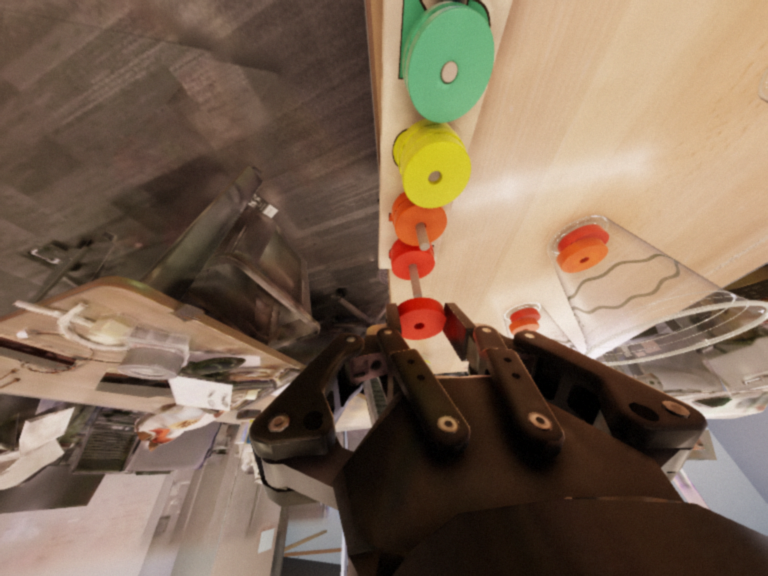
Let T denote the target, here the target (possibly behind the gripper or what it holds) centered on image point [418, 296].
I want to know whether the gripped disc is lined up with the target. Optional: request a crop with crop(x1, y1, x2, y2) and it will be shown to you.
crop(360, 260, 460, 360)
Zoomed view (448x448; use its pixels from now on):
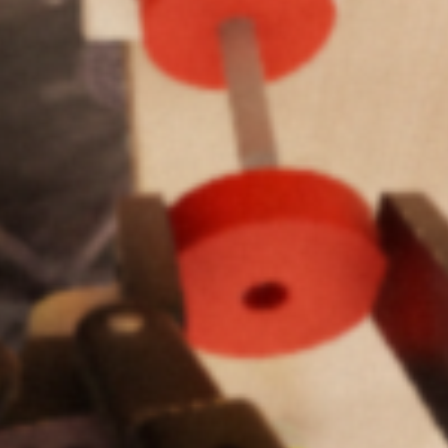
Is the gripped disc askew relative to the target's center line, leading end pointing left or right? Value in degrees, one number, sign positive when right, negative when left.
-1
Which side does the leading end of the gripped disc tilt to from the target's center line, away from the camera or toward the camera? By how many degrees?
away, 7°
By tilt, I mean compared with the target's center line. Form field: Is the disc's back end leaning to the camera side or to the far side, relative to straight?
The back end leans 7° to the camera side.
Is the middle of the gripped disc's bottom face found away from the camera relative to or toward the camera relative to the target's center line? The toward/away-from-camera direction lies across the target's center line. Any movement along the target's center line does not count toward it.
toward
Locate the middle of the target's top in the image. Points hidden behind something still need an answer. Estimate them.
(259,164)
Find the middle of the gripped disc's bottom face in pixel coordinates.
(259,242)
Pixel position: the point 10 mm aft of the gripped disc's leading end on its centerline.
(269,294)
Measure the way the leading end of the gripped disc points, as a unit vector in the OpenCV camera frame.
[-0.05, -0.72, 0.70]
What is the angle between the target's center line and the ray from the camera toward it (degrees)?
56°
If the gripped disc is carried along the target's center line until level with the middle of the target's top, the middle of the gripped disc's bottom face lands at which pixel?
(245,159)
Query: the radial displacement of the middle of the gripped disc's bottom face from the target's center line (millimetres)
3.2 mm
